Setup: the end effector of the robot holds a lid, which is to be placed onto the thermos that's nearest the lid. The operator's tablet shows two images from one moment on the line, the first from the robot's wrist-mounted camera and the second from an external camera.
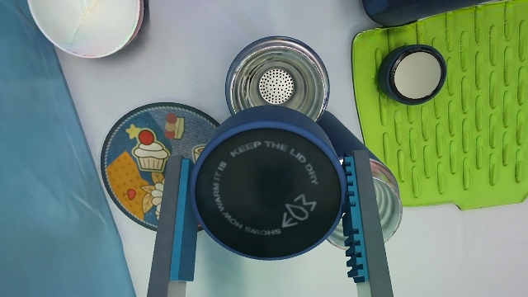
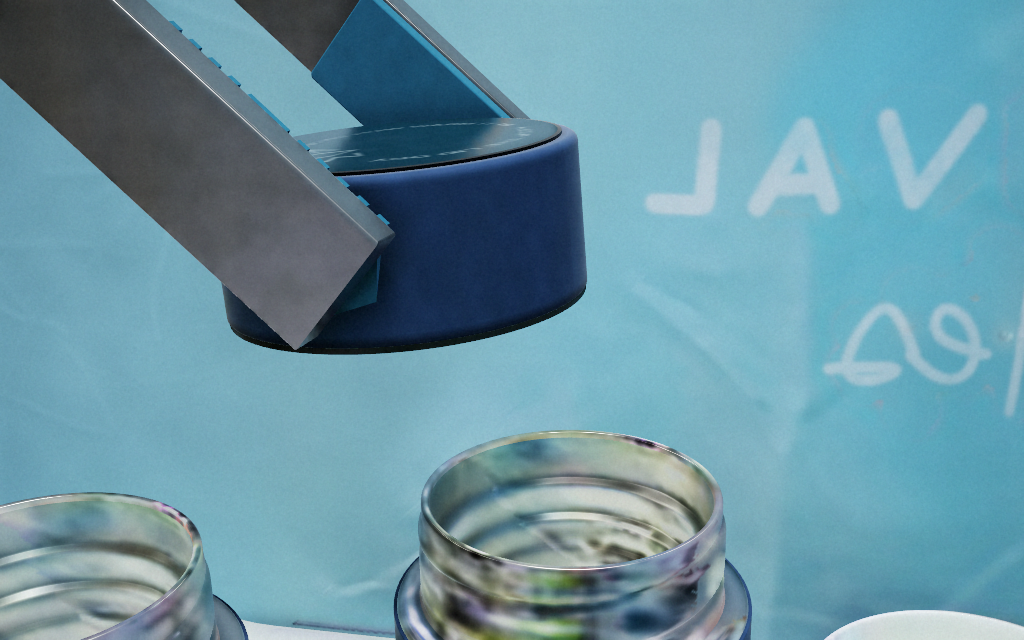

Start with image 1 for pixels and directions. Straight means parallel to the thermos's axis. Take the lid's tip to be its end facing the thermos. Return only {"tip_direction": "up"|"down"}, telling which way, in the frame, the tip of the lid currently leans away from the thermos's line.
{"tip_direction": "up"}
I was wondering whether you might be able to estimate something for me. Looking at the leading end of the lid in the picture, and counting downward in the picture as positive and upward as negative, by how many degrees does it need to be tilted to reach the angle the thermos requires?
+4.4°
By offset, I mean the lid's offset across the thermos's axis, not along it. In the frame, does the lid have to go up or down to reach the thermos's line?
It has to go up in the frame.
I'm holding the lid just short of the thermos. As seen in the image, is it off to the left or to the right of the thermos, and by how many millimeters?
To the left, 4.0 mm
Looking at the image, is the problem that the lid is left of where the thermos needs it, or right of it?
It's left of it.
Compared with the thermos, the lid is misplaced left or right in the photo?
Left
